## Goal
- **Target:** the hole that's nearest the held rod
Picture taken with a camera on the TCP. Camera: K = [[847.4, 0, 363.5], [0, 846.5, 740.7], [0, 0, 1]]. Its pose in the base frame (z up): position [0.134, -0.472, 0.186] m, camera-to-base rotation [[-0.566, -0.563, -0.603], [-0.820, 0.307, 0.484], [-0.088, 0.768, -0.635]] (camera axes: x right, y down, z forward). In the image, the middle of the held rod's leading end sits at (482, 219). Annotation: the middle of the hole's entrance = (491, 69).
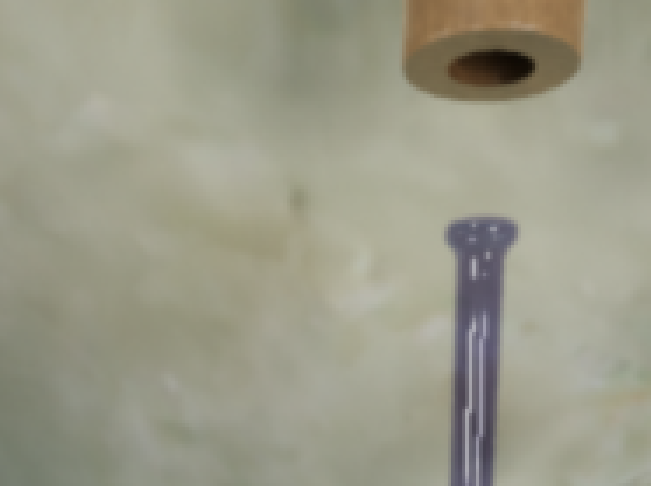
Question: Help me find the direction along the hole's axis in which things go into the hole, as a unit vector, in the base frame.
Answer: [0.73, -0.46, -0.51]
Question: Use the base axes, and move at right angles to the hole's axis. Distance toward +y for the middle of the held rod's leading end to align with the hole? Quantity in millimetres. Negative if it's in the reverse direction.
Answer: -1.3
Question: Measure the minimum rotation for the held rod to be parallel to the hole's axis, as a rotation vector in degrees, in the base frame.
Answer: [0, 1, -1]
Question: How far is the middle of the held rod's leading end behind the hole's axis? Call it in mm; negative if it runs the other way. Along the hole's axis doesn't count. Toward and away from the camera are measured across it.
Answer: 4.5
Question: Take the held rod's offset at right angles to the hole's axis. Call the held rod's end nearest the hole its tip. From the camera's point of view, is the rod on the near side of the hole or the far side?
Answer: The far side.
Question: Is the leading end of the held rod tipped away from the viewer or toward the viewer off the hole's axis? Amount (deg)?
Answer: Toward, 1°
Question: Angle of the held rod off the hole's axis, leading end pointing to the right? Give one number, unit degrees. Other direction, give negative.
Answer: -1
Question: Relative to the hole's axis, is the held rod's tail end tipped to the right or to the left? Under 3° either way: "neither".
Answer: neither
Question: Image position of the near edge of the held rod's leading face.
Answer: (482, 210)
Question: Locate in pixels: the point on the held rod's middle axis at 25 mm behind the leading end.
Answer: (474, 415)
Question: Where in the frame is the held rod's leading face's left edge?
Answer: (444, 221)
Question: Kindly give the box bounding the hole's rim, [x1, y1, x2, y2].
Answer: [446, 50, 535, 86]
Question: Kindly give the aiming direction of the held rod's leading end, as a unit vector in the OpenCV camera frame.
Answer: [0.00, -0.94, -0.35]
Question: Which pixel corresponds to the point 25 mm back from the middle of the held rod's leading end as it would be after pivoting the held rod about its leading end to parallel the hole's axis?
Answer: (472, 415)
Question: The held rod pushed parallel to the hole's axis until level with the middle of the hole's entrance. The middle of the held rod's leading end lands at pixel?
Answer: (489, 83)
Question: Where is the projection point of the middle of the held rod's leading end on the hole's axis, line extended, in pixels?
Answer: (484, 211)
